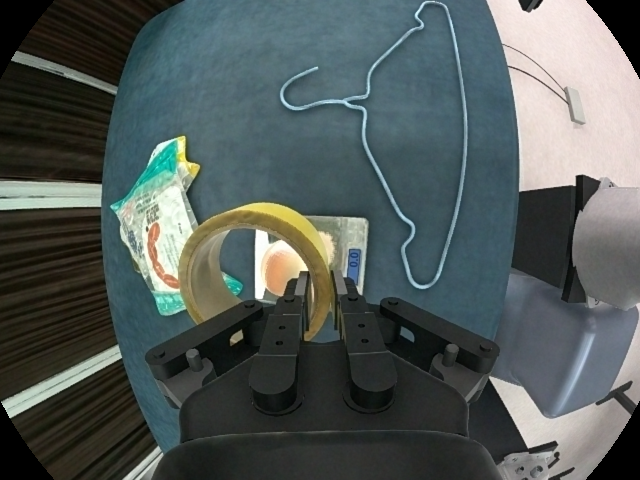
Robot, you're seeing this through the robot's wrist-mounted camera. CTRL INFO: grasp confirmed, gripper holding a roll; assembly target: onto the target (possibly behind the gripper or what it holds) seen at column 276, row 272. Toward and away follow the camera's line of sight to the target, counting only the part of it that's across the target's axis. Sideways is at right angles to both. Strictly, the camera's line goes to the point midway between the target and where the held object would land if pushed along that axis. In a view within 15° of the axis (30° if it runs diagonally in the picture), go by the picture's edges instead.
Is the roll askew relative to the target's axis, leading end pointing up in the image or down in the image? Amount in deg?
12° up
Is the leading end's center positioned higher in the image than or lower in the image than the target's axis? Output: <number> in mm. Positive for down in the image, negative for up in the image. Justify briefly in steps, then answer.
Leading end at (265,265), target at (276,272)
Gap along the axis ≈ 22.8 mm
Pushed straight on, it lands at (275,260)
Its miss has a component of 11.0 px up in the image
Scale that way ≈ 1.11 px/mm
Offset = 11.0 / 1.11 = 9.9 mm
So: -9.9
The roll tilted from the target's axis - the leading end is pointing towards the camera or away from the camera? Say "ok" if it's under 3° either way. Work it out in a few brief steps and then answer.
Leading end at (265,265)
50 mm back along its center line: (249,291)
If it were straight, that would be at (233,281)
The difference has a component of 8.0 px towards the camera
At about 1.27 px/mm, that's 8.0 / 1.27 = 6.3 mm
Its tail end leans asin(6.3 / 50) = 7° that way, so its leading end points away from the camera
So: Away
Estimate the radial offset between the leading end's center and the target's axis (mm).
11.2
